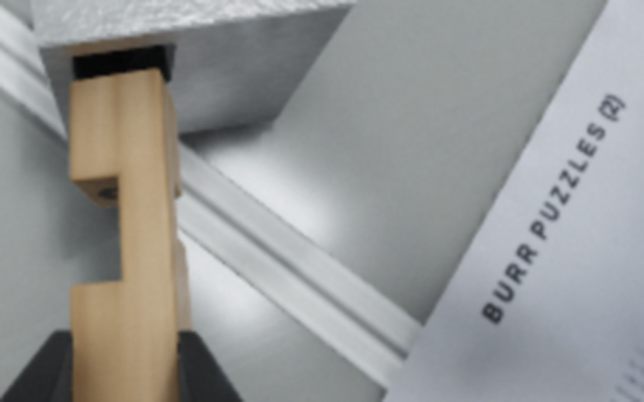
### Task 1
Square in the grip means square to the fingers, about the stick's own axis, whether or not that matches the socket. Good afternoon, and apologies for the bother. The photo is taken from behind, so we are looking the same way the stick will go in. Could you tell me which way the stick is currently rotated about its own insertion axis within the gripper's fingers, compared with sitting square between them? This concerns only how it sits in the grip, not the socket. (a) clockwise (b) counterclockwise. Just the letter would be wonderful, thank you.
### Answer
b

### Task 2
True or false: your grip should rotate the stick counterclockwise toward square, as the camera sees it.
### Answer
False

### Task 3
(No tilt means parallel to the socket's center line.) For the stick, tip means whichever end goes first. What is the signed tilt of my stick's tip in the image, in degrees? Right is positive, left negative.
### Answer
6°

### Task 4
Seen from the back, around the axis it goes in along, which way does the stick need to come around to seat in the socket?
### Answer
Clockwise

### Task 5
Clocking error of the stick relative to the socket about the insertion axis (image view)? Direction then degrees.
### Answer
CCW 13 deg

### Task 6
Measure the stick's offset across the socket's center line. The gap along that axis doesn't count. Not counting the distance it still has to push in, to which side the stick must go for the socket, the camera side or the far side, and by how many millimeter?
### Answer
To the camera side, 5.2 mm.

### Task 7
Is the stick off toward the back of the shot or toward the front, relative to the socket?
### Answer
Toward the back

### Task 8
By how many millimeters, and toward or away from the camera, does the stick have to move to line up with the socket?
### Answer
5.2 mm toward the camera.

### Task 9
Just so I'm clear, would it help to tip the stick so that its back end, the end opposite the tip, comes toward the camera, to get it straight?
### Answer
No

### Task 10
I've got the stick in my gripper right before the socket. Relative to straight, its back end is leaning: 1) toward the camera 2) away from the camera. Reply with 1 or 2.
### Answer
1

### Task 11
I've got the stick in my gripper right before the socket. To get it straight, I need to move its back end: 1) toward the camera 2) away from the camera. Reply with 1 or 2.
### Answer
2
